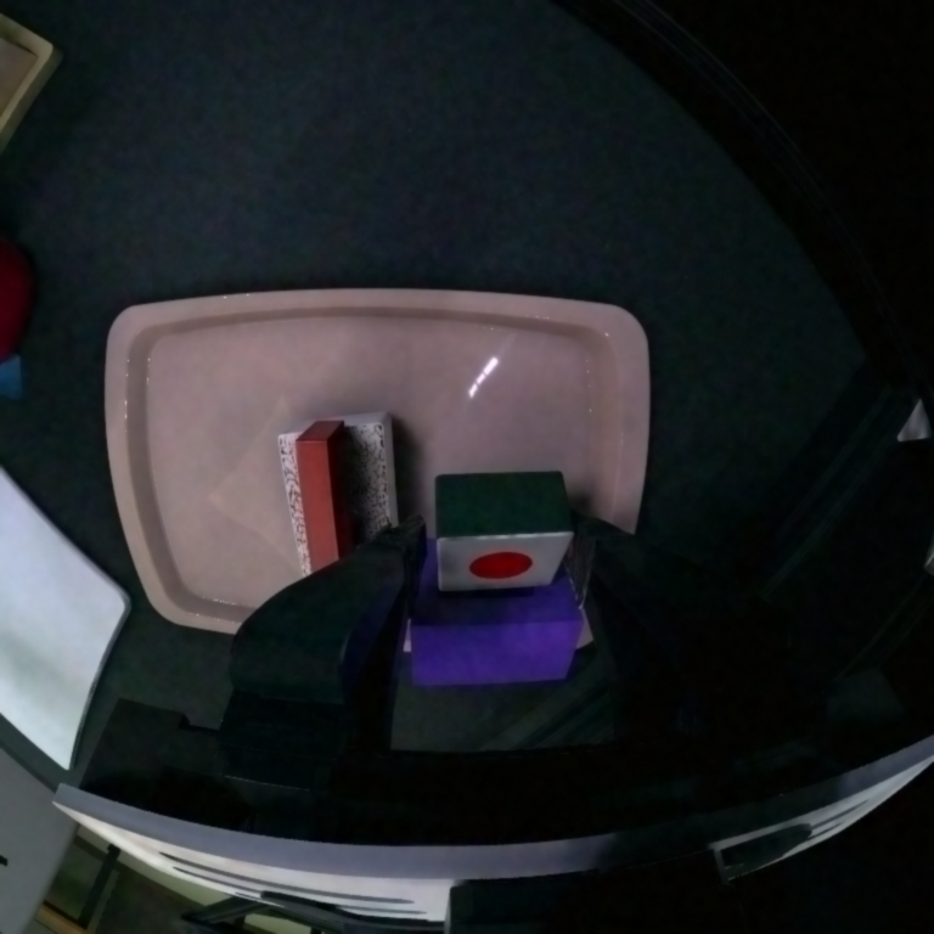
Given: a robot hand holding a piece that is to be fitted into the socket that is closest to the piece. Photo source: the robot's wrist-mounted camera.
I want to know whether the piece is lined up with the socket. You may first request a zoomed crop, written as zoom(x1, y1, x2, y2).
zoom(370, 430, 580, 640)
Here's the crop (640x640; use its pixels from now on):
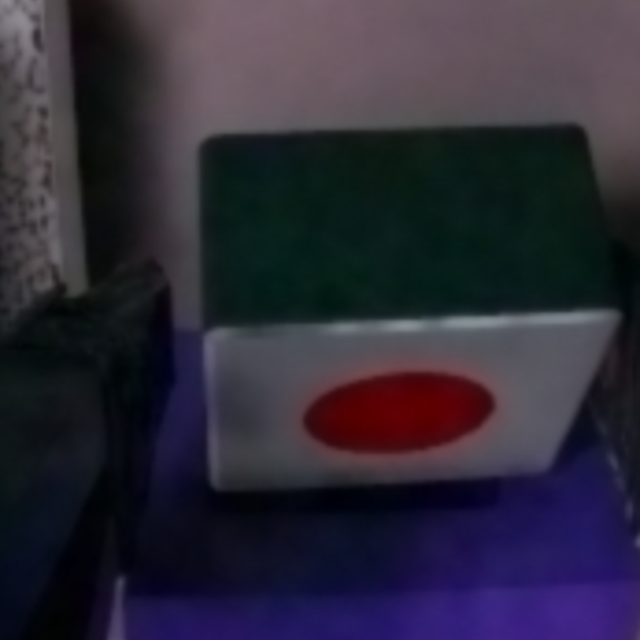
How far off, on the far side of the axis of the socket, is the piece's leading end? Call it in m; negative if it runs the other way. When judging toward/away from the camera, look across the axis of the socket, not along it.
0.0003
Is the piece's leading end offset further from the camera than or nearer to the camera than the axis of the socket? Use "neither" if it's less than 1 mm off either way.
neither
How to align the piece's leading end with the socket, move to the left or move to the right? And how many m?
0.0004 m right
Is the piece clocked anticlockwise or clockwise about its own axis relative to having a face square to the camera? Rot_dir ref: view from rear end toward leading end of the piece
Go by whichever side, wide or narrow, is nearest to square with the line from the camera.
Anticlockwise
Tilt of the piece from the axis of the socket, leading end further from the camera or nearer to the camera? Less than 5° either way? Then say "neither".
Further
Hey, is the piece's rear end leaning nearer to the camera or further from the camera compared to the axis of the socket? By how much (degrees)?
22° nearer
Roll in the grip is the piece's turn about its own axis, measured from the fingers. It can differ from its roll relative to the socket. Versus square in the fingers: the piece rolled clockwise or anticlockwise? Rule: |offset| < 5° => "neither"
neither
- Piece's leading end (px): (375, 402)
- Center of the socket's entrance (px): (374, 443)
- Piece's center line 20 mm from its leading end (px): (387, 313)
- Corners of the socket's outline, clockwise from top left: (202, 381), (520, 377), (558, 505), (206, 514)
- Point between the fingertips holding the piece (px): (386, 279)
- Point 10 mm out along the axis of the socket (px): (382, 375)
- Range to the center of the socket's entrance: 16.4 cm
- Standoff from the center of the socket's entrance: 0.0057 m
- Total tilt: 22°
